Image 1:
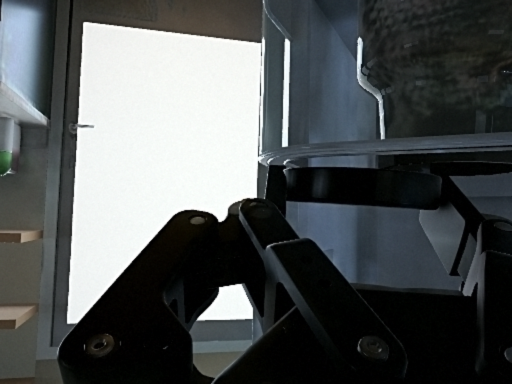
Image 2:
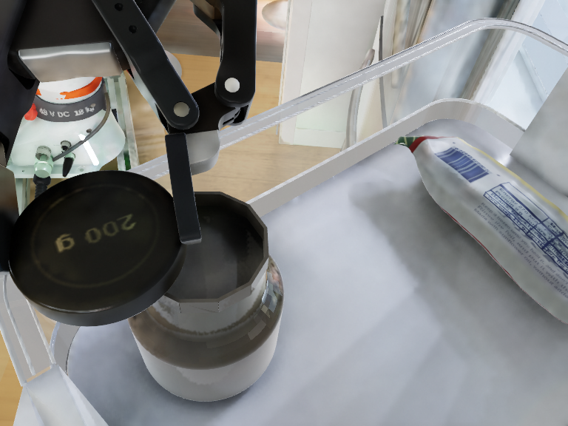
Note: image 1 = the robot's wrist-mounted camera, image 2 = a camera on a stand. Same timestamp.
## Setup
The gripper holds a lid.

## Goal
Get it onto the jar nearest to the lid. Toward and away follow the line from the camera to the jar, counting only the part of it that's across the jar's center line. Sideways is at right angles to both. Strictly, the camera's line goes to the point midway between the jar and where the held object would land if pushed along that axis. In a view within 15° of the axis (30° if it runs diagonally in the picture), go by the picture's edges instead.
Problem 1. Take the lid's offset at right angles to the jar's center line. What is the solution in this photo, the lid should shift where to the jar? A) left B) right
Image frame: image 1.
B

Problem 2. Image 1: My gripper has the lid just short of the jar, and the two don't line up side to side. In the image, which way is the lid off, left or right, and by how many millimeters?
Left, 33 mm

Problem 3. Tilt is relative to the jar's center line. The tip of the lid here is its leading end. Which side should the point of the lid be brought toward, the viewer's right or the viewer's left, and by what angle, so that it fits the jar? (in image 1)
The viewer's left, 2°
